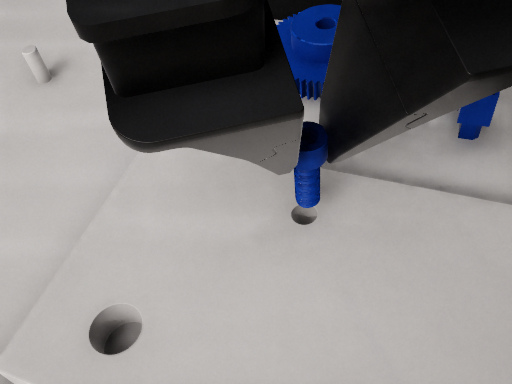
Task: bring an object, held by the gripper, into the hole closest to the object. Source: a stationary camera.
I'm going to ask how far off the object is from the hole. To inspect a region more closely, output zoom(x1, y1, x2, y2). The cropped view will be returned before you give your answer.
zoom(220, 90, 380, 250)
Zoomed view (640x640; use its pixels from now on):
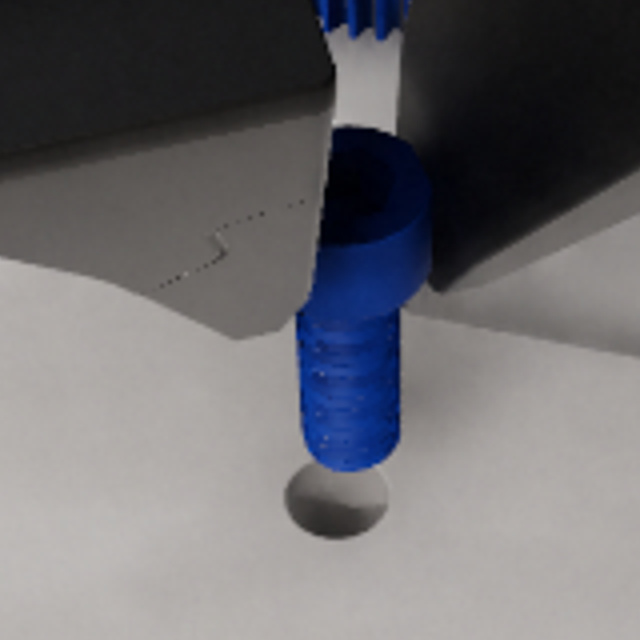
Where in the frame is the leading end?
(350, 433)
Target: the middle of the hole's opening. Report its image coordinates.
(337, 495)
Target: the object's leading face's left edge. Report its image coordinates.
(301, 435)
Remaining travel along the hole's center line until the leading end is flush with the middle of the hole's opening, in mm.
14 mm
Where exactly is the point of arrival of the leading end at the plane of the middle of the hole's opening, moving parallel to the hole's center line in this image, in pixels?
(356, 533)
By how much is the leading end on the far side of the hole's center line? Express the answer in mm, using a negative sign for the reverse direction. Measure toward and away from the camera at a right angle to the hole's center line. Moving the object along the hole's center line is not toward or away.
-4
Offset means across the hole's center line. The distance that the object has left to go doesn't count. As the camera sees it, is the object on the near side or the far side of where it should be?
the near side
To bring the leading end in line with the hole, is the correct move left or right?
left
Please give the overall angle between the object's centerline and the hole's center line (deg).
1.1°
